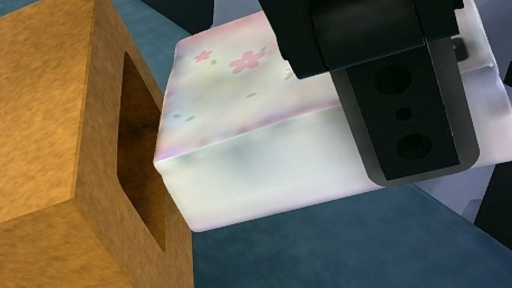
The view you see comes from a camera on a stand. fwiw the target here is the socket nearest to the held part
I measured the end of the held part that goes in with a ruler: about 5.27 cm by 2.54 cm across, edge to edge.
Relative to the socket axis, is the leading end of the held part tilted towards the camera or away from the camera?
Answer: Away

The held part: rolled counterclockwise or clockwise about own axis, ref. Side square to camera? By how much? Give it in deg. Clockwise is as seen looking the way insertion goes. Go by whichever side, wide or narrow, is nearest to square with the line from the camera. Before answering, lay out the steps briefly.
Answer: Across its leading end, its midline runs from (160, 94) to (199, 164)
Square to the camera, that would run from (167, 85) to (193, 175)
So it's rolled about 34° counterclockwise
=> Counterclockwise, 34 degrees

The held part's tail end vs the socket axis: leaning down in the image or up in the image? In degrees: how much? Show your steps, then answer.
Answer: Leading end at (180, 130)
50 mm back along its center line: (377, 72)
If it were straight, that would be at (375, 62)
The difference has a component of 9.6 px down in the image
At about 4.3 px/mm, that's 9.6 / 4.3 = 2.2 mm
Its tail end leans asin(2.2 / 50) = 3° that way, so its leading end points up in the image
=> Down, 3 degrees

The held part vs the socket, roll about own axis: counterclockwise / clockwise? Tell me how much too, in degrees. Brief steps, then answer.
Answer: Across its leading end, its midline runs from (160, 94) to (199, 164)
Matched to the socket, that would run from (159, 96) to (199, 162)
So it's rolled about 3° clockwise
=> Clockwise, 3 degrees

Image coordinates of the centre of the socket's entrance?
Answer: (143, 143)

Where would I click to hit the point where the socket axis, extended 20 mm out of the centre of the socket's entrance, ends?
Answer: (215, 118)

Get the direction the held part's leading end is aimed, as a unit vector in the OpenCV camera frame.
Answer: [-0.89, 0.25, 0.38]

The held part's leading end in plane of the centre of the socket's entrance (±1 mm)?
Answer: No

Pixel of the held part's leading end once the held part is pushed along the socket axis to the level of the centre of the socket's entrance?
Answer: (142, 143)
